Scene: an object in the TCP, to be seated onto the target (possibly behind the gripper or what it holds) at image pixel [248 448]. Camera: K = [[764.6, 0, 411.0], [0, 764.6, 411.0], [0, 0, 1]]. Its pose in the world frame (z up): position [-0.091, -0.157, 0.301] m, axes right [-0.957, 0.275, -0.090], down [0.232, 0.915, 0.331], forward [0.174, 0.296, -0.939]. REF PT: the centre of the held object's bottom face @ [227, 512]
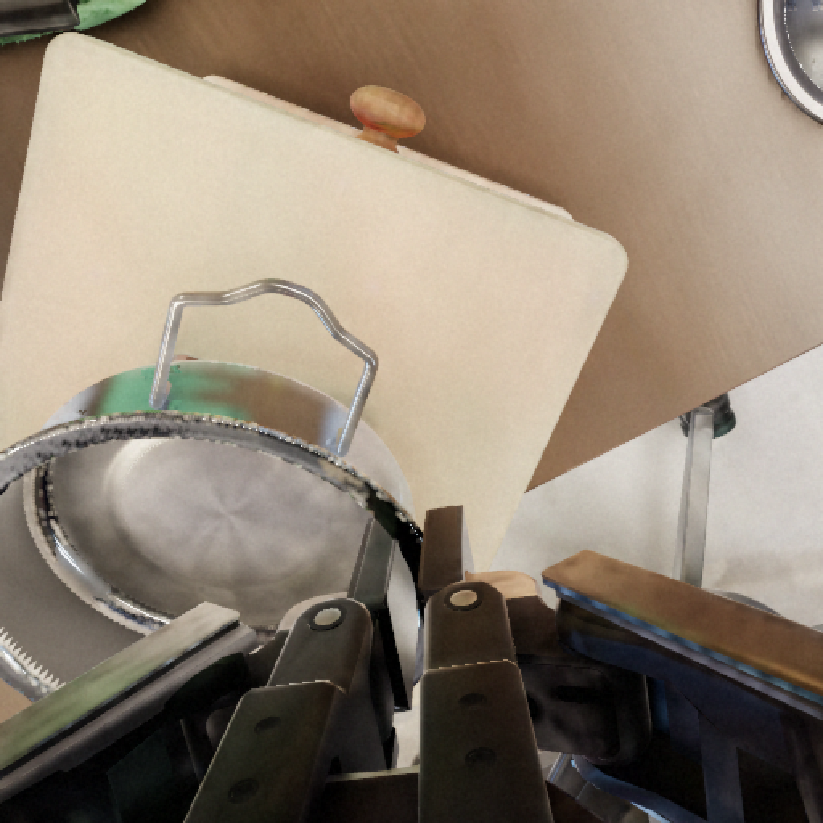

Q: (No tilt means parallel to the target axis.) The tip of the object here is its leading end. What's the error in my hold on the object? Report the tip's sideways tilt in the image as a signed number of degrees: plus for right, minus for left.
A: -5.7°
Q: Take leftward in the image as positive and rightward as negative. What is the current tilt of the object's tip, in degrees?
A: 5.7°
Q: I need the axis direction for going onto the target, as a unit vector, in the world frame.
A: [0.00, 0.00, -1.00]
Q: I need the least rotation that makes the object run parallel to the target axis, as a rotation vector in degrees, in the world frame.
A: [16, 1, 0]
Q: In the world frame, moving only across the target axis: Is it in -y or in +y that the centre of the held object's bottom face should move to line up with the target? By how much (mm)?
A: -y, 4.0 mm
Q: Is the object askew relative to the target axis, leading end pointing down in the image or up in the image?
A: up
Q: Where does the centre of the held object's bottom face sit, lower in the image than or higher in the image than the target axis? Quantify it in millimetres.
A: lower, 3.0 mm
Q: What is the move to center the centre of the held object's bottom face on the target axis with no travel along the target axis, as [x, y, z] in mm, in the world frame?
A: [3.3, -4.0, 0.0]
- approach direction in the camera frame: [0.09, -0.33, 0.94]
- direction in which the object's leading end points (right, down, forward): [-0.01, -0.57, 0.82]
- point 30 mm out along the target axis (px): [211, 496]
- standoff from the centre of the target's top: 32.2 mm
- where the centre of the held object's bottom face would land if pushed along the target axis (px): [264, 459]
